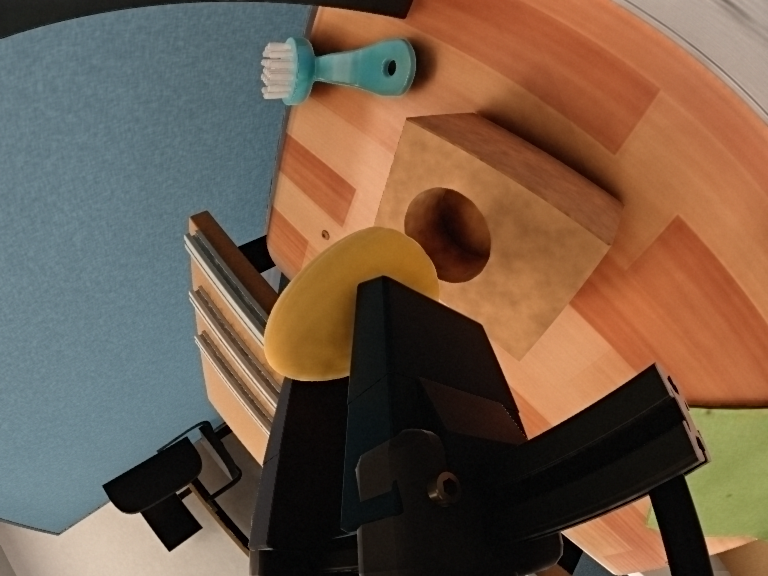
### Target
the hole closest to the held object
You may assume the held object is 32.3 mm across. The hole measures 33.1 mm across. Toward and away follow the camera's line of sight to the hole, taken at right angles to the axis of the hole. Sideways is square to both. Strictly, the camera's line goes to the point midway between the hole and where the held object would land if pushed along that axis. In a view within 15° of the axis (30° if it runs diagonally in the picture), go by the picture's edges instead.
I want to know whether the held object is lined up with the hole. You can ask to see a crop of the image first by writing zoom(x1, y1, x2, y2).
zoom(190, 130, 540, 480)
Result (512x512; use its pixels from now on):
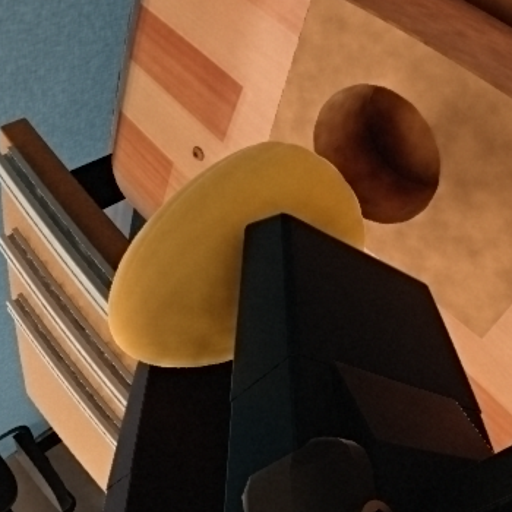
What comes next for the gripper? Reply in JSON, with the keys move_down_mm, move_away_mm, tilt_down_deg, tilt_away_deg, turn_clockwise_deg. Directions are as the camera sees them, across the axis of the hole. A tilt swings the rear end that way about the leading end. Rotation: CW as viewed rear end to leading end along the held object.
{"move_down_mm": -2.6, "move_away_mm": -1.9, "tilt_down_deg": 0, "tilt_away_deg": 14, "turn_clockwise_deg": 0}
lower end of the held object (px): (283, 227)
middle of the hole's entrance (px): (372, 156)
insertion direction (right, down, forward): [0.63, -0.41, 0.66]
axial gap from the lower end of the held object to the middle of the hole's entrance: 32.3 mm
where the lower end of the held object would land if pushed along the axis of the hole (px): (373, 169)
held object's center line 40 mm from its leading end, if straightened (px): (107, 341)
